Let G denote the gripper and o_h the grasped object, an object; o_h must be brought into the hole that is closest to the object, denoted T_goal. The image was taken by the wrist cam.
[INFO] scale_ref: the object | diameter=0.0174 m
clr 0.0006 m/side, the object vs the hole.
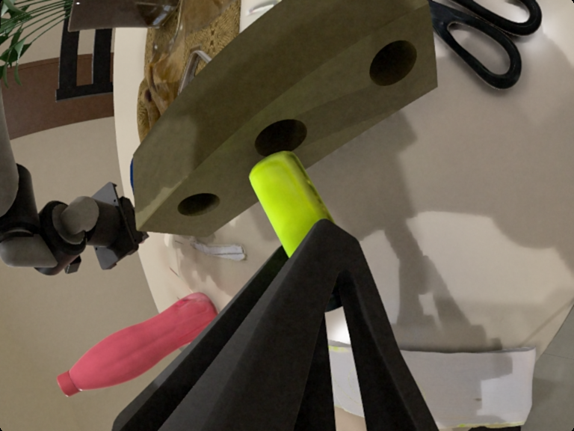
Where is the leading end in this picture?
(271, 165)

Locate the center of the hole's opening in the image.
(281, 139)

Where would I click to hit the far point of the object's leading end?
(275, 173)

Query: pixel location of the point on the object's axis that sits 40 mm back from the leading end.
(331, 275)

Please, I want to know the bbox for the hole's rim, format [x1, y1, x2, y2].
[254, 119, 307, 157]

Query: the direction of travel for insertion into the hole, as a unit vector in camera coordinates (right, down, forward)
[-0.34, -0.87, 0.35]

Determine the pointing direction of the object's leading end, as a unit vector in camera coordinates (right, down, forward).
[-0.46, -0.87, 0.19]

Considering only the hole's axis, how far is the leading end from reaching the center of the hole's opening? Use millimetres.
6.6 mm

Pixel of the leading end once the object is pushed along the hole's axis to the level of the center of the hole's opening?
(265, 150)

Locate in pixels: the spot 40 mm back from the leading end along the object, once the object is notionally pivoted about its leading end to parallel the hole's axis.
(318, 282)

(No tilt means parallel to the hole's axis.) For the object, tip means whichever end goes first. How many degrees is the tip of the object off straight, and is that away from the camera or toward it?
10°, toward the camera

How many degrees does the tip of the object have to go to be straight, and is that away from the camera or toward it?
10°, away from the camera

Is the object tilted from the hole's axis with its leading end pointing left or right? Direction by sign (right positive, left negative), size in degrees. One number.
-6

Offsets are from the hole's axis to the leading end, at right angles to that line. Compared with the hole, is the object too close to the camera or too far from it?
Too far

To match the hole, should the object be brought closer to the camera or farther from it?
Closer

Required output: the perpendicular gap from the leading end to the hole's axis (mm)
6.8 mm
